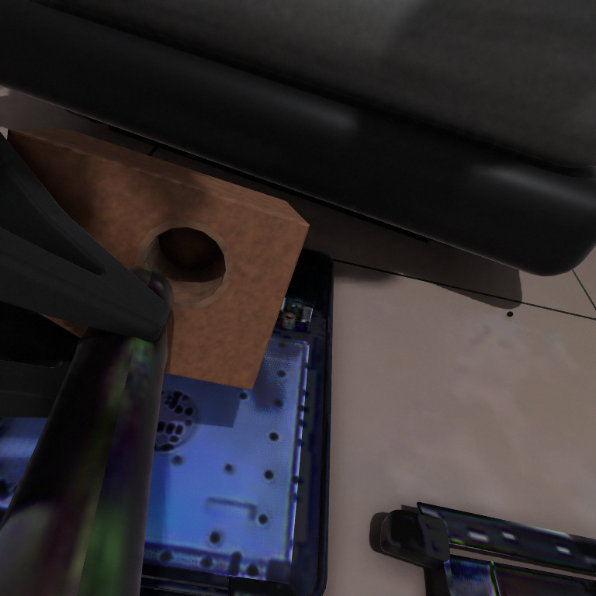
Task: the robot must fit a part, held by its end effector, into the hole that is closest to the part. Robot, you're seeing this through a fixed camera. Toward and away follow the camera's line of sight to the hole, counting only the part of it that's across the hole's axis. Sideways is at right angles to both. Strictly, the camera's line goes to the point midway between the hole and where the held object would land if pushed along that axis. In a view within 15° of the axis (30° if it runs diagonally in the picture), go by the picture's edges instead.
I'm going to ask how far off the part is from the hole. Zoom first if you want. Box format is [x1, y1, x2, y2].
[0, 190, 340, 530]
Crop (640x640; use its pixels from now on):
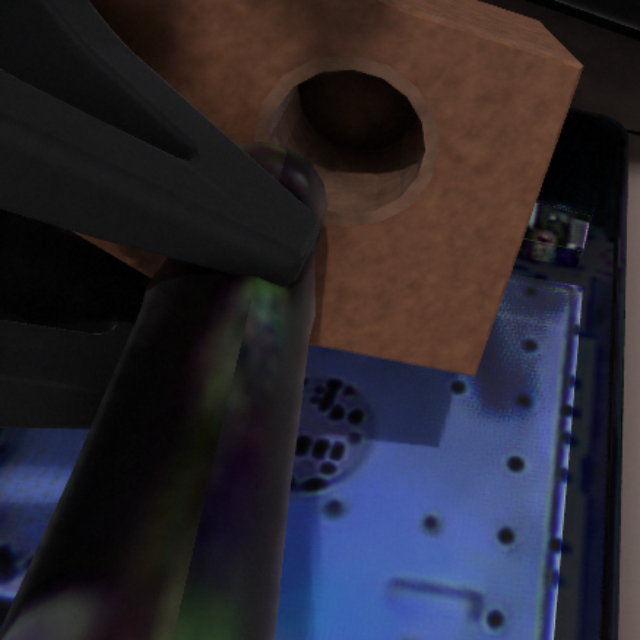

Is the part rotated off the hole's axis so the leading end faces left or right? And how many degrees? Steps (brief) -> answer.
Leading end at [261, 200]
50 mm back along its center line: [207, 403]
If it were straight, that would be at [162, 402]
The difference has a component of 42.3 px right
At about 12.0 px/mm, that's 42.3 / 12.0 = 3.5 mm
Its back end leans asin(3.5 / 50) = 4° that way, so its leading end points left
Answer: 4° left

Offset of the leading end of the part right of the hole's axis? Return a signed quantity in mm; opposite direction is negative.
-8.9

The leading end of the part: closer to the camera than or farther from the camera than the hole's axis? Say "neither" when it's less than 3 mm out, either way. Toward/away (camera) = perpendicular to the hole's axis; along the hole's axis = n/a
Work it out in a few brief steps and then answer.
Leading end at [261, 200], hole at [348, 144]
Gap along the axis ≈ 8.2 mm
Pushed straight in, it lands at [270, 181]
Its miss has a component of 61.1 px farther from the camera
Scale that way ≈ 6.06 px/mm
Offset = 61.1 / 6.06 = 10.1 mm
Answer: farther

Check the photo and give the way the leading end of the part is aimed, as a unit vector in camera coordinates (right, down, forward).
[-0.24, -0.37, 0.90]

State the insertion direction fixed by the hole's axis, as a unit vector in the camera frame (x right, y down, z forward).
[-0.17, -0.36, 0.92]
